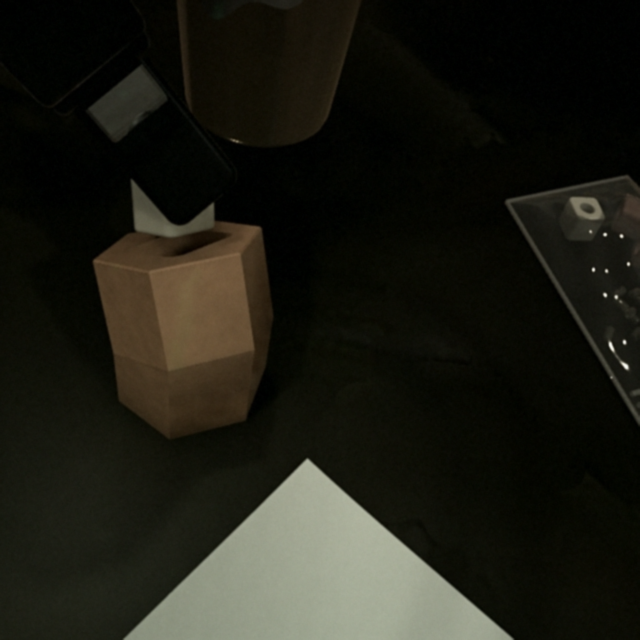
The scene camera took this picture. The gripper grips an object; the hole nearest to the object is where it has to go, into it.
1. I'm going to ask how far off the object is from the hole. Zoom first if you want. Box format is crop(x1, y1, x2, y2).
crop(70, 120, 270, 320)
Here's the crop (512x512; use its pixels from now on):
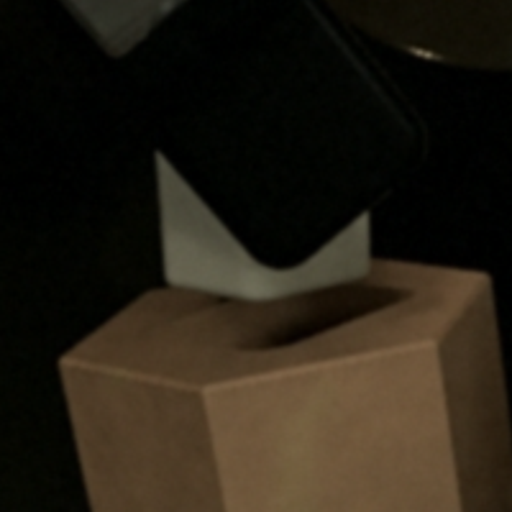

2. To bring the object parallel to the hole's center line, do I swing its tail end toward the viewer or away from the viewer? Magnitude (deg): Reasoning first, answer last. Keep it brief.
Leading end at (269, 281)
10 mm back along its center line: (264, 188)
If it were straight, that would be at (253, 189)
The difference has a component of 0.3 px away from the viewer
At about 2.0 px/mm, that's 0.3 / 2.0 = 0.2 mm
Its tail end leans asin(0.2 / 10) = 1° that way, so its leading end points toward the viewer
Answer: Toward, 1 degree

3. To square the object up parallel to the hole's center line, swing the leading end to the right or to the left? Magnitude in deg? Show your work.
Leading end at (269, 281)
10 mm back along its center line: (264, 188)
If it were straight, that would be at (253, 189)
The difference has a component of 11.3 px to the right
At about 9.65 px/mm, that's 11.3 / 9.65 = 1.2 mm
Its tail end leans asin(1.2 / 10) = 7° that way, so its leading end points to the left
Answer: Right, 7 degrees
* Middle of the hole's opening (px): (280, 313)
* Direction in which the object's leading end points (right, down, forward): [-0.01, 0.94, 0.35]
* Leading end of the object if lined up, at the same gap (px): (275, 285)
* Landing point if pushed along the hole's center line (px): (274, 309)
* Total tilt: 7 degrees
